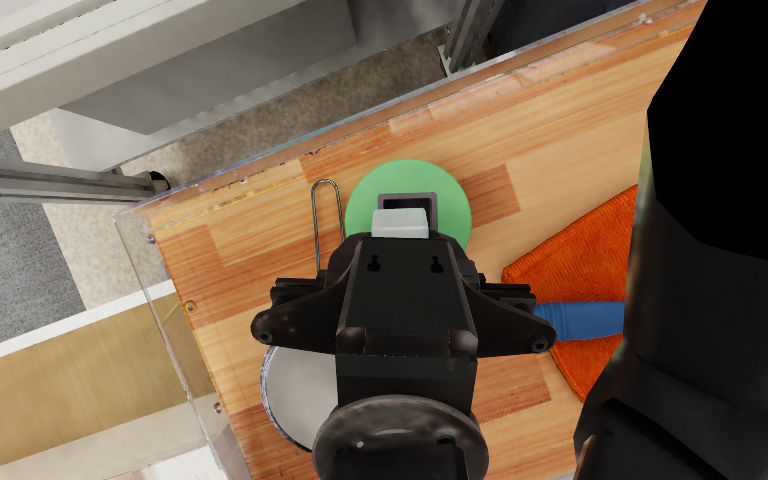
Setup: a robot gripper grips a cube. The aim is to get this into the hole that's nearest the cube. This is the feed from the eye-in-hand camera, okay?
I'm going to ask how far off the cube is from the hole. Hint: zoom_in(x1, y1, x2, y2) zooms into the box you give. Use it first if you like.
zoom_in(340, 160, 450, 270)
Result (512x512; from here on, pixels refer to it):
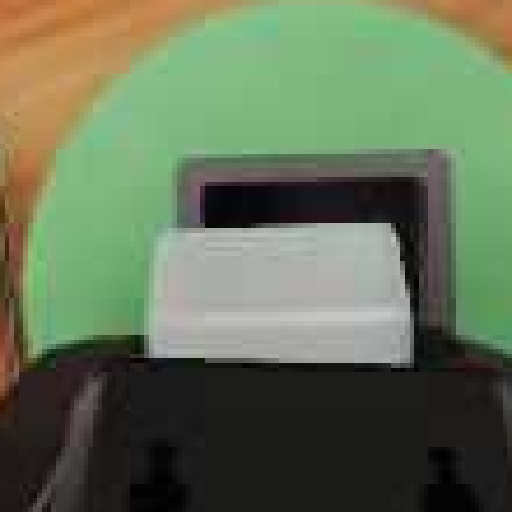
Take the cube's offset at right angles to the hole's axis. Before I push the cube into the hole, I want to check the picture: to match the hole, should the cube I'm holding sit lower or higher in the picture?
higher
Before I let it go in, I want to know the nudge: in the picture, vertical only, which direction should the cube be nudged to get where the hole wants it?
Up
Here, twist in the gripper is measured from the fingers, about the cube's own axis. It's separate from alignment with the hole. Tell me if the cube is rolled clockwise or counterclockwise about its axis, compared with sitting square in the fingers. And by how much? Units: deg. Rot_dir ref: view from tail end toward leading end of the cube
counterclockwise, 3.5 degrees
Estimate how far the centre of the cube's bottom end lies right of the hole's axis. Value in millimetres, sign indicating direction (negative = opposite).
-4.4
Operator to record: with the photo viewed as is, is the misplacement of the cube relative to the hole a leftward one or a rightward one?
Leftward
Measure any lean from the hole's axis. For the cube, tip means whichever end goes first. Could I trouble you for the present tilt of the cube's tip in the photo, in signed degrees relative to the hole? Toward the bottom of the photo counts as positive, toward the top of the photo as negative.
-21.9°
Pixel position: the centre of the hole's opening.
(315, 292)
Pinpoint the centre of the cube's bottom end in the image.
(279, 330)
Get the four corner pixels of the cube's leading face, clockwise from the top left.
(155, 226), (395, 217), (397, 430), (169, 437)
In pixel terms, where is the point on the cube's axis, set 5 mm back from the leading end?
(279, 350)
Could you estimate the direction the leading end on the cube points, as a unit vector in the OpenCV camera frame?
[0.03, -0.44, 0.90]
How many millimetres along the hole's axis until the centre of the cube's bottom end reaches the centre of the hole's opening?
Unclear from nearly end-on: probably 6 to 28 mm. A side view would settle it.
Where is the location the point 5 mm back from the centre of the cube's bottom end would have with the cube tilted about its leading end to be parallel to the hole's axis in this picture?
(279, 333)
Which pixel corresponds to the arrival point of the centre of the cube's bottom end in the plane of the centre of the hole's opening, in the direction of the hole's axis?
(277, 323)
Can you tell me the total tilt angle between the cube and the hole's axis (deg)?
21.9 degrees
